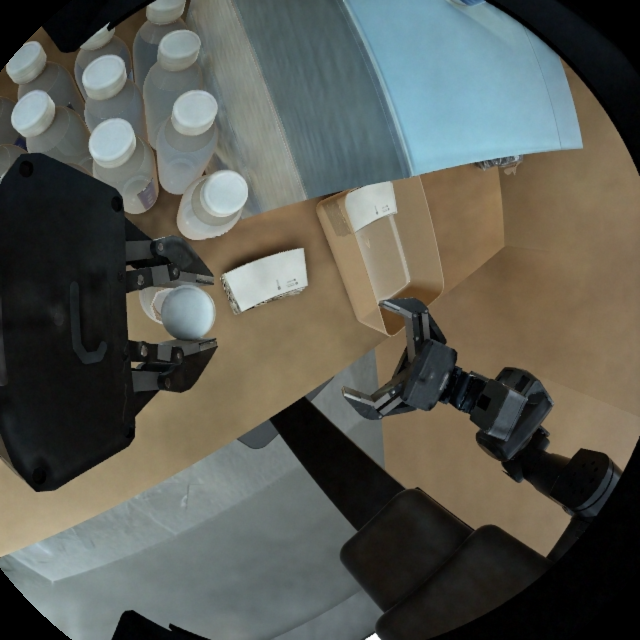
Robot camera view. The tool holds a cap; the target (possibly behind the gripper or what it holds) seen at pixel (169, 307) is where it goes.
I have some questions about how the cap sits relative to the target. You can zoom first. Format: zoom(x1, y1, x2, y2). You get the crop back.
zoom(90, 230, 230, 370)
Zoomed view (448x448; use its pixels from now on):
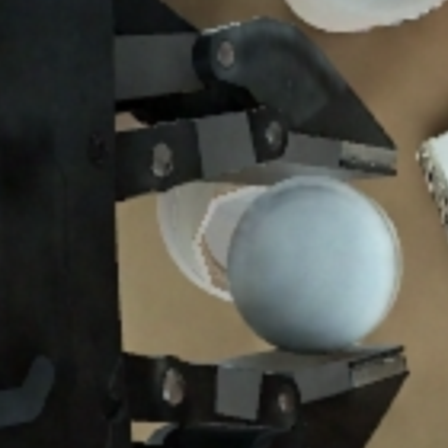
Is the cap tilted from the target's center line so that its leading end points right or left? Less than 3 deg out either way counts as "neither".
right
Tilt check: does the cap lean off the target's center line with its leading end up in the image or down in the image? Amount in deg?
down, 14 deg
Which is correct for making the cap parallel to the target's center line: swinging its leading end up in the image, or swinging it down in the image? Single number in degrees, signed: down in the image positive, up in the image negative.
-14
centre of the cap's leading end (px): (321, 265)
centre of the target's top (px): (254, 247)
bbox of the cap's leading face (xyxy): [242, 181, 402, 348]
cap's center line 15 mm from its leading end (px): (311, 265)
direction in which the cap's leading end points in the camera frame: [-0.33, -0.03, 0.94]
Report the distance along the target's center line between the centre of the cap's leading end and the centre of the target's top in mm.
Can't tell exactly when looking along the axis: about 10 to 31 mm. A look from the side would help.
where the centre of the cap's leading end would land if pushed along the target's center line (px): (314, 247)
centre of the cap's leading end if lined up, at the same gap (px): (255, 266)
